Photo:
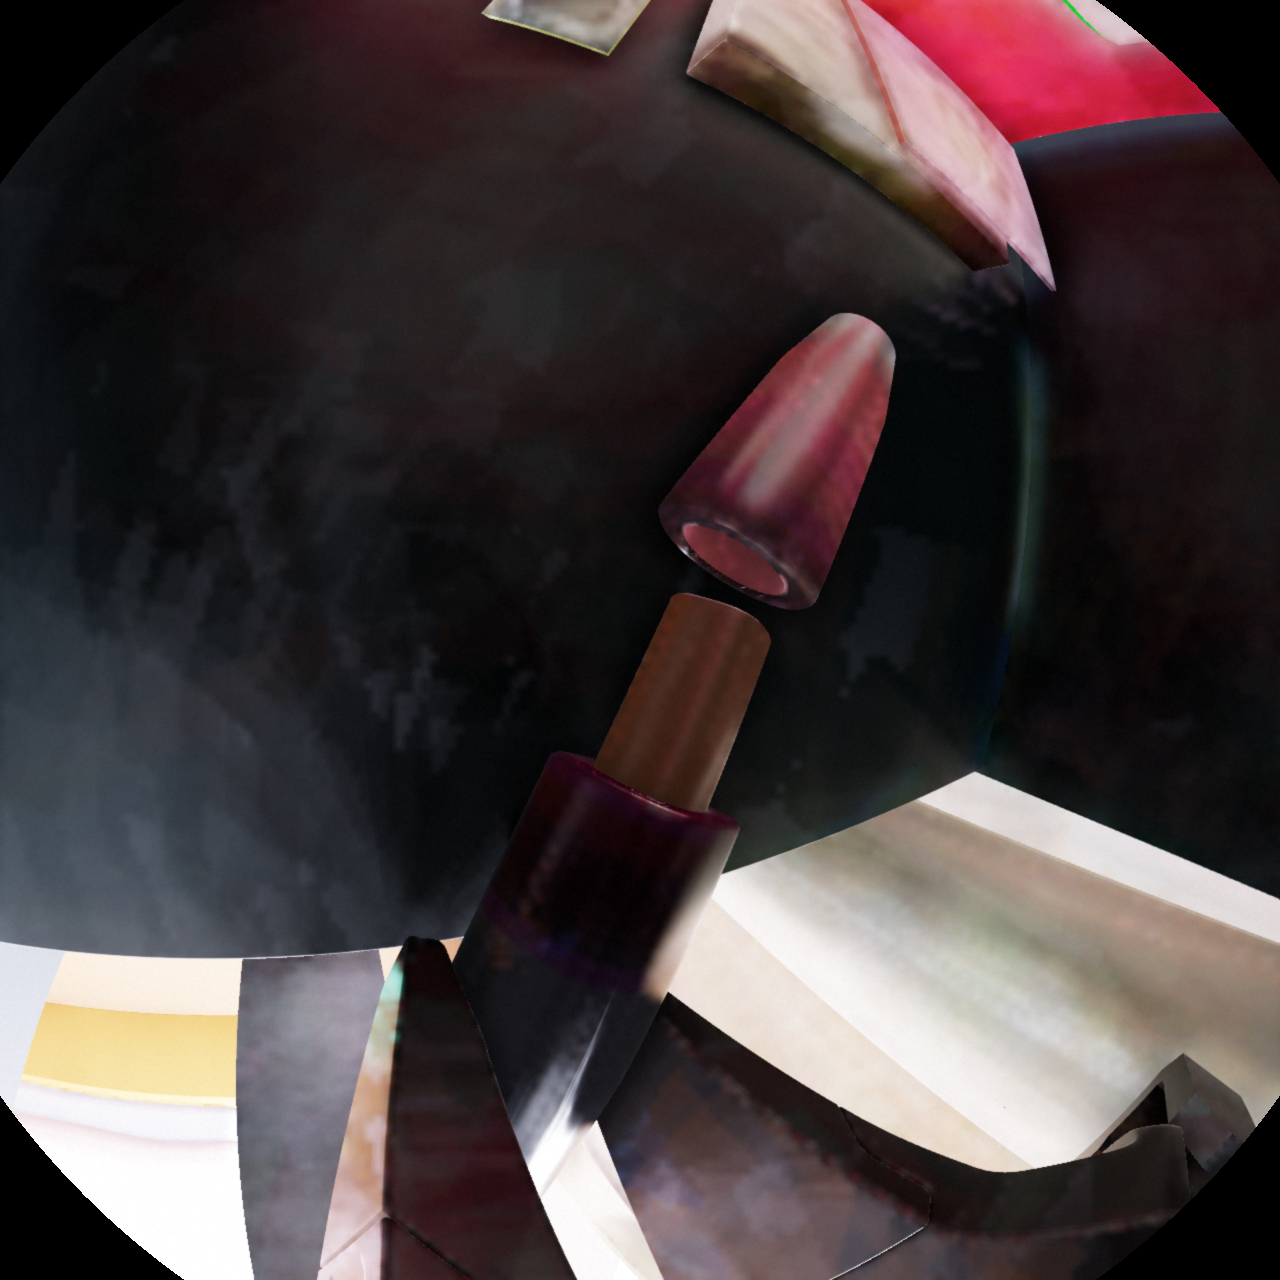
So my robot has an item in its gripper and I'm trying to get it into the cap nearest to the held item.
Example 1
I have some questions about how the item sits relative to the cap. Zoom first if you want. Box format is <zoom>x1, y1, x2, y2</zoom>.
<zoom>380, 380, 1020, 1020</zoom>
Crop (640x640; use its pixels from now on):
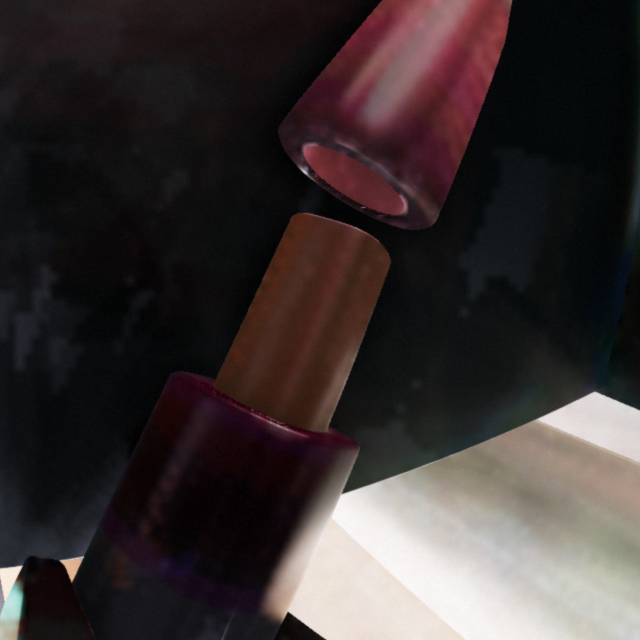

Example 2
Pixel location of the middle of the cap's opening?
[354, 181]

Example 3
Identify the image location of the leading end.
[343, 236]

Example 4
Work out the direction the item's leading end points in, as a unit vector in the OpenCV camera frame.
[0.39, -0.91, 0.13]

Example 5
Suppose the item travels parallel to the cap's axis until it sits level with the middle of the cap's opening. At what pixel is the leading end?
[368, 195]

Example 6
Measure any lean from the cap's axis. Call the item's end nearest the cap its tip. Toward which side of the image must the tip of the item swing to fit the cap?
Right

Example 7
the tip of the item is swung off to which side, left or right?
left

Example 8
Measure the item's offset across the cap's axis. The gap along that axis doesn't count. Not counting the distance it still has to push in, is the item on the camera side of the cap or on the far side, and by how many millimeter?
On the far side, 1.4 mm.

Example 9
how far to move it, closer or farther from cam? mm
closer, 1.4 mm

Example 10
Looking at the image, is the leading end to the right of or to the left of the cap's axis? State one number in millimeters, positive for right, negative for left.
2.0

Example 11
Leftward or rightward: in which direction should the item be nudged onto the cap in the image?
Leftward

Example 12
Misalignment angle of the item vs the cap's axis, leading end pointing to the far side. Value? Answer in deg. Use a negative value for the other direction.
1

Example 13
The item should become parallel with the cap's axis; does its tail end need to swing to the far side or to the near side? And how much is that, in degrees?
1° to the far side
